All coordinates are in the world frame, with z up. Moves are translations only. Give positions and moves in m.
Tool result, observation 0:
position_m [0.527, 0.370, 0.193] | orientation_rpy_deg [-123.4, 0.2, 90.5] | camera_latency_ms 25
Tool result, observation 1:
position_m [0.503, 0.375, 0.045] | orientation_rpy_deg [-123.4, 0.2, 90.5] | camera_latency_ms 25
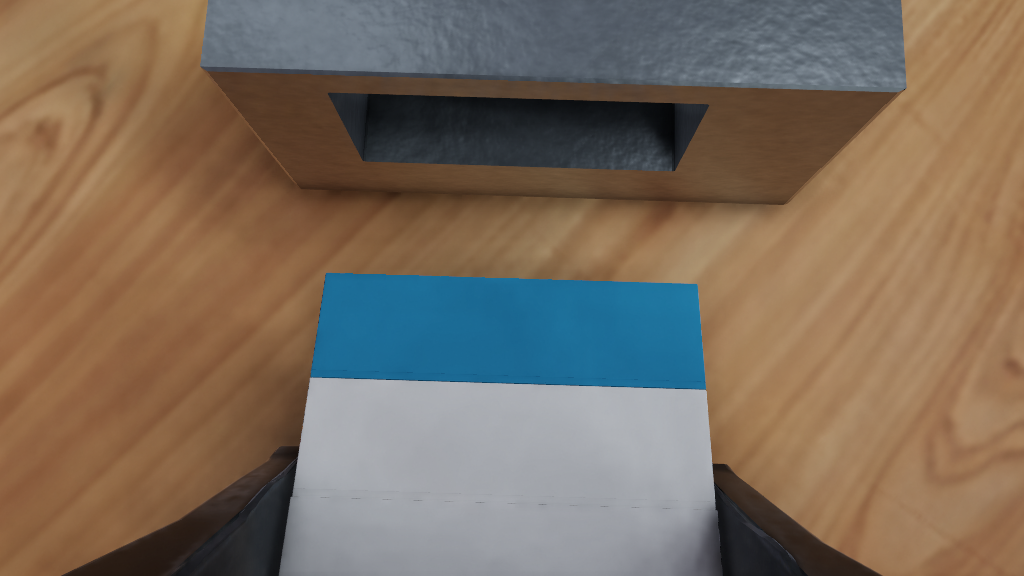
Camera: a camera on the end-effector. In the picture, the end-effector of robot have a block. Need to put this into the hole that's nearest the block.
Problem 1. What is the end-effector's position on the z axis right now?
0.045 m
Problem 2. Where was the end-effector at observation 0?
[0.527, 0.370, 0.193]
